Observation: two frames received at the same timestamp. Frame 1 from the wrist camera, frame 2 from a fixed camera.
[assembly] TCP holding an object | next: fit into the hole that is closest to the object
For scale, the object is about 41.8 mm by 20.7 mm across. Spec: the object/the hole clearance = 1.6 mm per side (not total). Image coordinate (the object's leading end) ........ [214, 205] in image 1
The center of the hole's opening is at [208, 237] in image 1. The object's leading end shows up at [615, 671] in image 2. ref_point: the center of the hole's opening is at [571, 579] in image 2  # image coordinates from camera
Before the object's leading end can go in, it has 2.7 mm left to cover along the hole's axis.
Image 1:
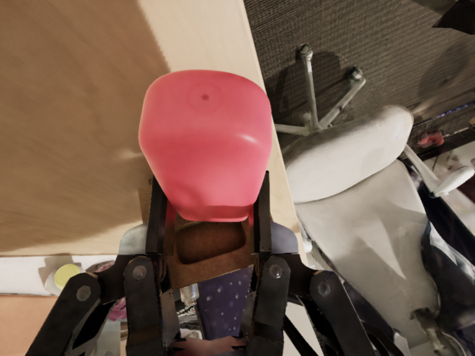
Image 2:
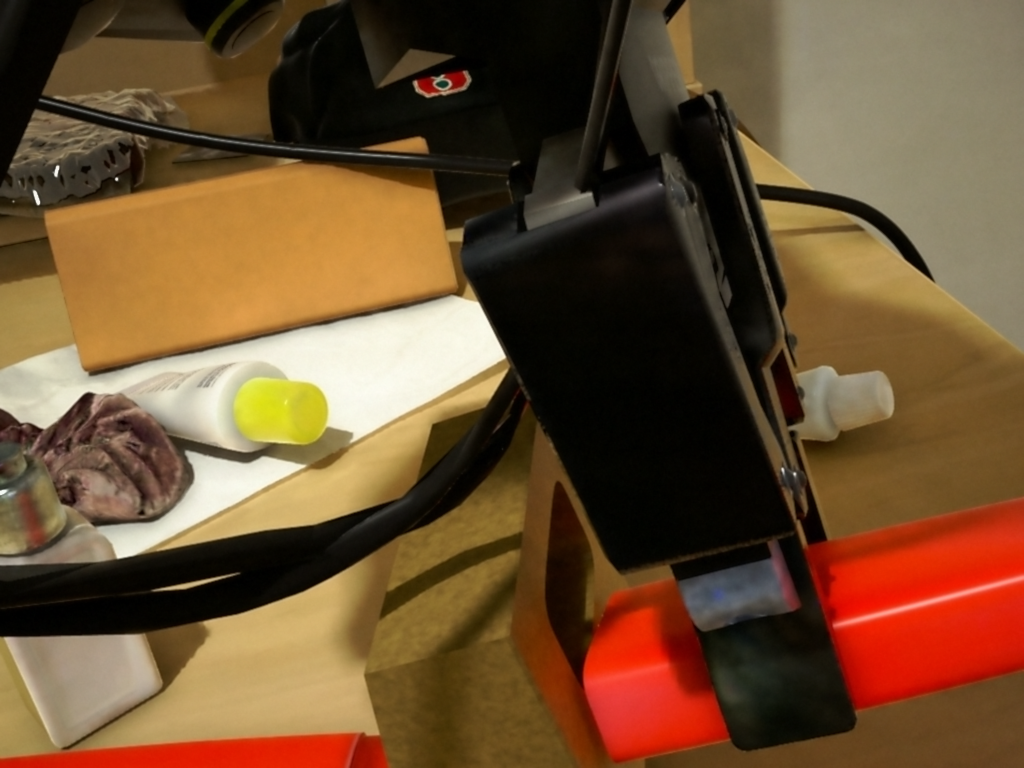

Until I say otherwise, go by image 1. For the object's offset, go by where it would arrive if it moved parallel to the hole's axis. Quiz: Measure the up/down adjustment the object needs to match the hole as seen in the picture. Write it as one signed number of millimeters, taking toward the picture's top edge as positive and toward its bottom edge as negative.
-19.5 mm

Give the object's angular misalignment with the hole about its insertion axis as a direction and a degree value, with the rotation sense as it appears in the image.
clockwise 17 deg

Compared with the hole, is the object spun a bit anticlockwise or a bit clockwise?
clockwise

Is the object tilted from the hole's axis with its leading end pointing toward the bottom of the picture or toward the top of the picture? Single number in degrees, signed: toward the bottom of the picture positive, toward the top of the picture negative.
0

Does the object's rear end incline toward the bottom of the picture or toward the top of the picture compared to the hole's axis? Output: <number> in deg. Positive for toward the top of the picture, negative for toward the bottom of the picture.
0

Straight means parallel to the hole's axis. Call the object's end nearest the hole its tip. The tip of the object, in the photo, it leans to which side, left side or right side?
left

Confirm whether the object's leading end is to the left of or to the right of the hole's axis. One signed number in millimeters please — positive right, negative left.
3.3
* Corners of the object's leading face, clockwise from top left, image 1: [182, 188], [247, 190], [247, 222], [179, 220]
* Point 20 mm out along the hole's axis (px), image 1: [205, 233]
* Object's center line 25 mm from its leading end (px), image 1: [214, 194]
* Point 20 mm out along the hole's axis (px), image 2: [668, 553]
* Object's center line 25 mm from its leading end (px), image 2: [739, 643]
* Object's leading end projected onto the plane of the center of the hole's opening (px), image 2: [602, 675]
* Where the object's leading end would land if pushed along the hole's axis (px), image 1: [215, 206]
